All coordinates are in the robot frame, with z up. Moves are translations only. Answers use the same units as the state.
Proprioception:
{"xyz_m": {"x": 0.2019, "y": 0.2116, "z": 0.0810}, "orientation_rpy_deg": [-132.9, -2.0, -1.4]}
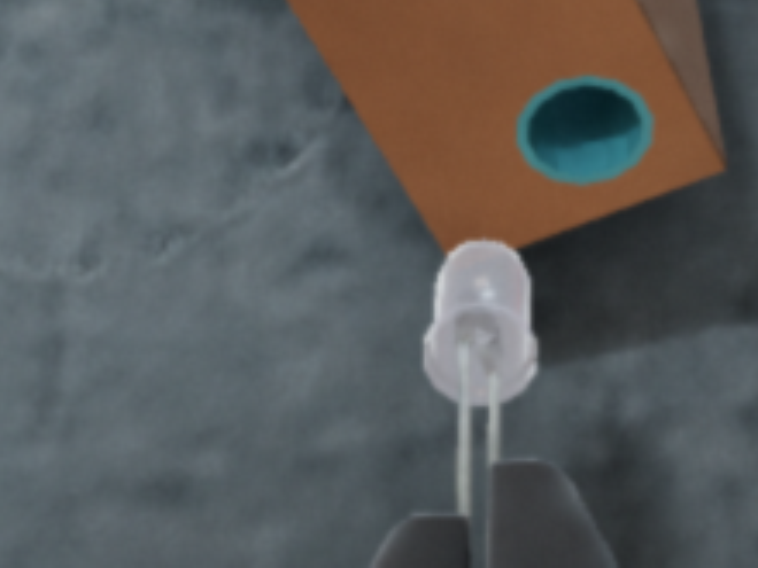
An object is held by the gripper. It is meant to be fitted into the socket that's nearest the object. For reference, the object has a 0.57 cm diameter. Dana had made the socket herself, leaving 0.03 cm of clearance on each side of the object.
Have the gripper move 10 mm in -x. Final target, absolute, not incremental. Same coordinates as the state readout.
{"x": 0.1919, "y": 0.2116, "z": 0.0810}
